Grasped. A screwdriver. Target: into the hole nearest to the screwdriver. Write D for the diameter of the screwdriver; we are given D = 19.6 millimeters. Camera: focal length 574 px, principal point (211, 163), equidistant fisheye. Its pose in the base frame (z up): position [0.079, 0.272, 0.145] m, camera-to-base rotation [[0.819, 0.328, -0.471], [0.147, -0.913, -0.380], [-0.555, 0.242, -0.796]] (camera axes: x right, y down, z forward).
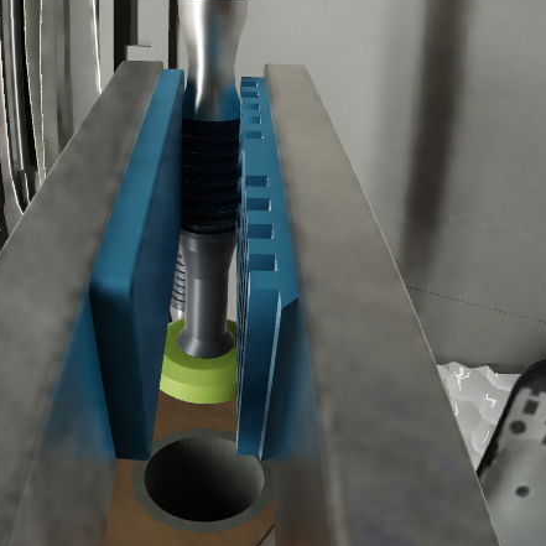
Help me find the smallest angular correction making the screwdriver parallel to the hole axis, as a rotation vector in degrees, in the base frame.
[-1, 0, 1]

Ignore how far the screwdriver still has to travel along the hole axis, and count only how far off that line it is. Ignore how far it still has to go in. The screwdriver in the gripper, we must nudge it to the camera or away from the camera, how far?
To the camera, 9 mm.

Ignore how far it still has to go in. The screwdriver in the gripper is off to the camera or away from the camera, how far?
Away from the camera, 9 mm.

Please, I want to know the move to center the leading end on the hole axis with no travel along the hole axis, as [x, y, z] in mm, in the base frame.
[4.8, 0.8, 7.2]

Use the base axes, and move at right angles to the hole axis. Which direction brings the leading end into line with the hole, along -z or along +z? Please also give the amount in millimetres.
7 mm +z

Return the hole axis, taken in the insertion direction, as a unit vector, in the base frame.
[0.16, -0.99, 0.00]
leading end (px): (205, 368)
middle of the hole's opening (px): (204, 476)
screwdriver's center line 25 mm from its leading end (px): (207, 234)
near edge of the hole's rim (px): (203, 522)
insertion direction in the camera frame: [-0.01, 0.95, 0.30]
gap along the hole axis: 18 mm
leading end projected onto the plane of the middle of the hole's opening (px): (204, 442)
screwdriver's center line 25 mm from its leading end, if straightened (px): (206, 233)
